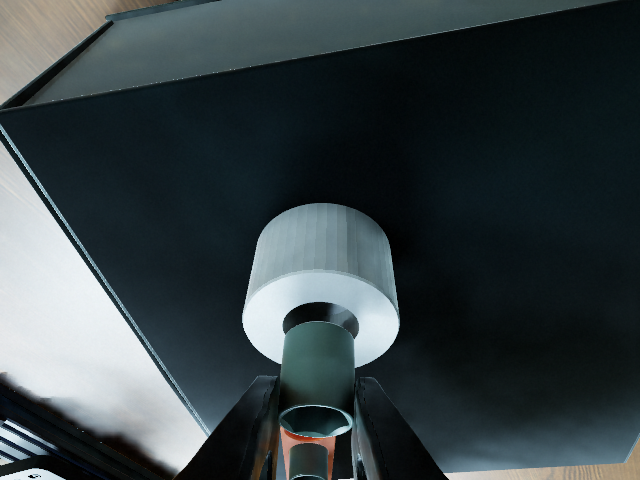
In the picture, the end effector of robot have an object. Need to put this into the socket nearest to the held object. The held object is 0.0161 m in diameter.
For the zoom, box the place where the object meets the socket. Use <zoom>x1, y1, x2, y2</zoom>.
<zoom>210, 250, 440, 480</zoom>
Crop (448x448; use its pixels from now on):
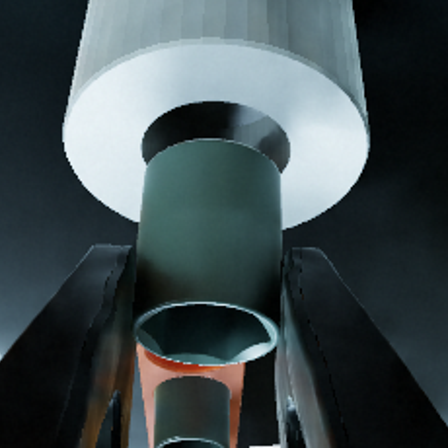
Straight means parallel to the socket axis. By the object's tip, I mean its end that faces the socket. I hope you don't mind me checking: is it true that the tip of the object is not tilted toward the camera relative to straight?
No
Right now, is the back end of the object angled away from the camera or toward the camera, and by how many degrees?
Away from the camera, 5 degrees
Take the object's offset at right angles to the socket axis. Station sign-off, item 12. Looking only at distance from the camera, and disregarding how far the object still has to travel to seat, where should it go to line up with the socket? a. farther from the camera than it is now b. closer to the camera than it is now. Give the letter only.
a
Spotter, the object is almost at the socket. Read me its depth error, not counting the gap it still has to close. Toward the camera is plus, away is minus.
+1 mm
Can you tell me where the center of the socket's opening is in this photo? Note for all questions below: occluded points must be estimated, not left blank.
[215, 151]
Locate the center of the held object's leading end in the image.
[212, 175]
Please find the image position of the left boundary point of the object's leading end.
[144, 172]
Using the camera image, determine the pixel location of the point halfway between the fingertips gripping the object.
[206, 302]
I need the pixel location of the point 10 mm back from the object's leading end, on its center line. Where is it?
[209, 254]
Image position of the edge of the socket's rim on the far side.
[214, 197]
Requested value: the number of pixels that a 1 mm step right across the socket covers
8.2
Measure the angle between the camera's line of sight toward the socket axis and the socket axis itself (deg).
51
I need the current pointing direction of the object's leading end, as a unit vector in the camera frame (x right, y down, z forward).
[0.04, -0.71, 0.71]
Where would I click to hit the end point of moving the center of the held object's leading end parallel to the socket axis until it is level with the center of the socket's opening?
[213, 147]
